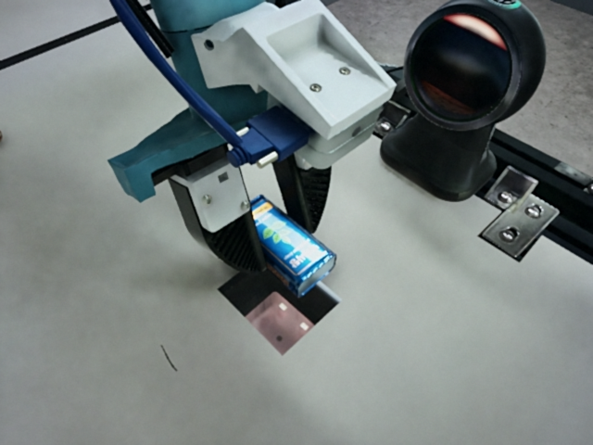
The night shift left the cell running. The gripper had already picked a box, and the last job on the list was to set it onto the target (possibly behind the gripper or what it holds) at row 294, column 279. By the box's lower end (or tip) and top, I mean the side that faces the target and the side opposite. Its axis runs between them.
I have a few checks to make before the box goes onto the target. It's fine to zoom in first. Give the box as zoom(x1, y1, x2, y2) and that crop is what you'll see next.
zoom(120, 140, 410, 430)
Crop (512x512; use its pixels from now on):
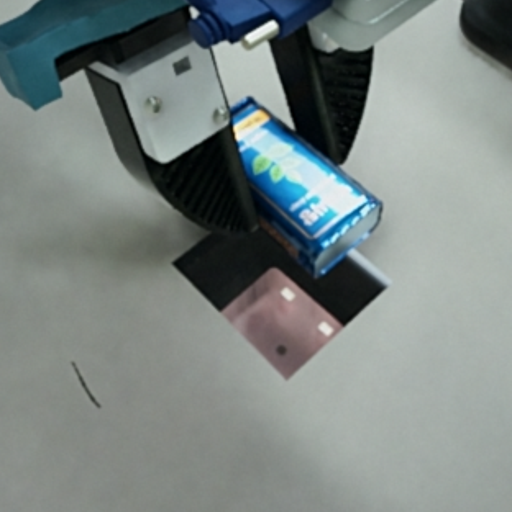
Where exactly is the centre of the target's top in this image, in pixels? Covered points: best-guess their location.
[281, 273]
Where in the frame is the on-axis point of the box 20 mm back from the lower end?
[281, 167]
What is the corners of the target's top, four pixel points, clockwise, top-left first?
[169, 263], [276, 181], [394, 282], [287, 382]
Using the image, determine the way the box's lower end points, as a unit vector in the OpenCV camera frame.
[-0.03, 0.62, 0.78]
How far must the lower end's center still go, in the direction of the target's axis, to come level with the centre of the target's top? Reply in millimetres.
13 mm
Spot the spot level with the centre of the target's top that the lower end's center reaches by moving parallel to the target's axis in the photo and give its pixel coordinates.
[281, 212]
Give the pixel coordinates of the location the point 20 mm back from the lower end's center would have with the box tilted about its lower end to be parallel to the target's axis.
[281, 167]
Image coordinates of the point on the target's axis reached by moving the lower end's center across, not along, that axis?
[281, 257]
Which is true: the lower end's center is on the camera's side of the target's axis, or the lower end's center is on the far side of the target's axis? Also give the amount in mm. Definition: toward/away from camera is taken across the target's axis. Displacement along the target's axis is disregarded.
far side, 30 mm
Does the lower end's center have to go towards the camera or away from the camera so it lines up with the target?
towards
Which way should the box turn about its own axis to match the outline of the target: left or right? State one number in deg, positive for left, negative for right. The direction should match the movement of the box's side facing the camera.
0
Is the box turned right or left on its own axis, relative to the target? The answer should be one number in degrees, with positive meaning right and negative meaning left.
0
